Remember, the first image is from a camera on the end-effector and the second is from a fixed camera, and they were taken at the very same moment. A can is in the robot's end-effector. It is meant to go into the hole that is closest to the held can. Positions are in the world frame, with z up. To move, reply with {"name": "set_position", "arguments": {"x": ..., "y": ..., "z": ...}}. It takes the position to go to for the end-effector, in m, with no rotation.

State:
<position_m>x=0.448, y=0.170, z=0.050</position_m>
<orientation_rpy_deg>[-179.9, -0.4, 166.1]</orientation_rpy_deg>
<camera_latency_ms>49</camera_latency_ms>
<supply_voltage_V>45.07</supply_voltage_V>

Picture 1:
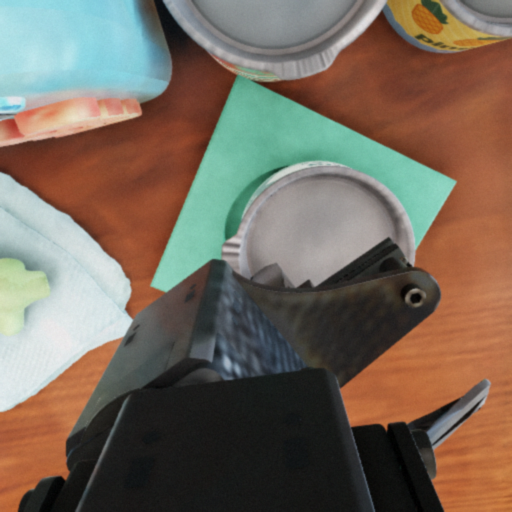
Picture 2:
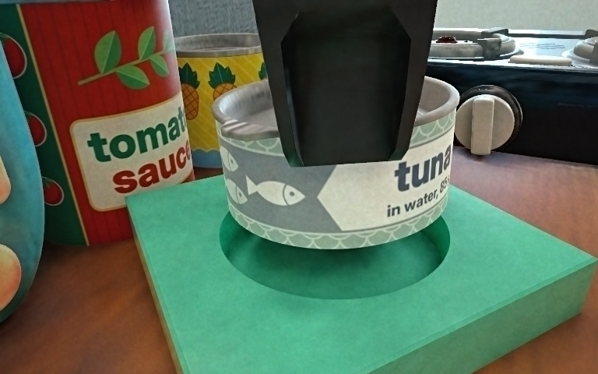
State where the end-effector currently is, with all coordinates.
x=0.448, y=0.170, z=0.050
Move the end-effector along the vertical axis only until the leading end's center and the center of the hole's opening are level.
{"name": "set_position", "arguments": {"x": 0.448, "y": 0.170, "z": 0.042}}
